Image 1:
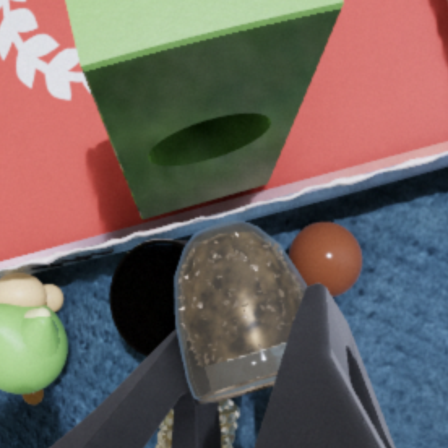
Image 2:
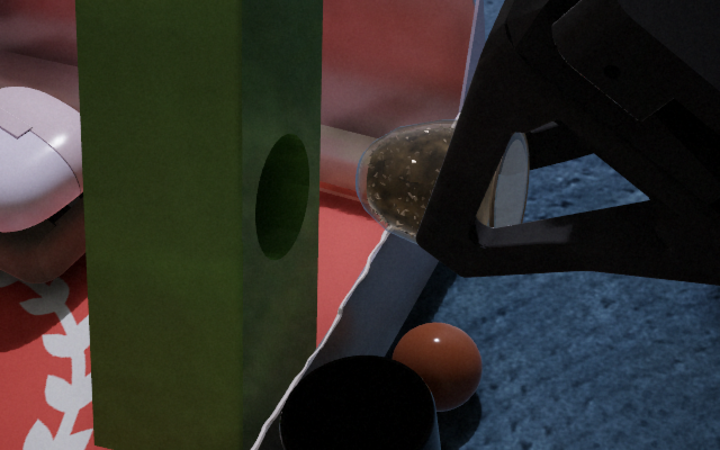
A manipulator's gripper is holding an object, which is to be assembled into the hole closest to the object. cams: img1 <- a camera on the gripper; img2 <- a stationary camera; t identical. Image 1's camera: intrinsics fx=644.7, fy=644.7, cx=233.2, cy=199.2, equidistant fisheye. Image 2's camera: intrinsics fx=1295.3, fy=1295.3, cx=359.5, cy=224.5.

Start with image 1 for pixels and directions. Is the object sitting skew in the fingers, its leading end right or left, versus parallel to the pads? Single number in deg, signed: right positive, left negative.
0

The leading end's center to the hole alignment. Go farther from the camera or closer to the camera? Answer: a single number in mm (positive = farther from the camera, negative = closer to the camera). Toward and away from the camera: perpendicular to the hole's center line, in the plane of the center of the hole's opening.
10.4

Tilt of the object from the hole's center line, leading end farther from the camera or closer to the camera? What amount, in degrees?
1 degree farther

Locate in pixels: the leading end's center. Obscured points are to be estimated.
(217, 229)

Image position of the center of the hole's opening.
(210, 141)

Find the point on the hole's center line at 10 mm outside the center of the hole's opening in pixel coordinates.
(222, 179)

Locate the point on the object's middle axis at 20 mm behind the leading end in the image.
(244, 317)

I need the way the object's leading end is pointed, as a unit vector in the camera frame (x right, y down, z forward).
[-0.29, -0.93, 0.22]

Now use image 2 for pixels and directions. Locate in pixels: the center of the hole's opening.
(283, 197)

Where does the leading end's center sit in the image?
(364, 175)

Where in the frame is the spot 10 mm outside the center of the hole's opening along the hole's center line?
(321, 202)

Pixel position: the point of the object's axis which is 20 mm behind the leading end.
(448, 185)

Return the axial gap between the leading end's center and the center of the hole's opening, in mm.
22.7

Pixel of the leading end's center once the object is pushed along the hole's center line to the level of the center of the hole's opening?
(274, 162)

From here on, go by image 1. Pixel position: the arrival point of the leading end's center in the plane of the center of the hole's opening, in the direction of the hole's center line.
(188, 133)
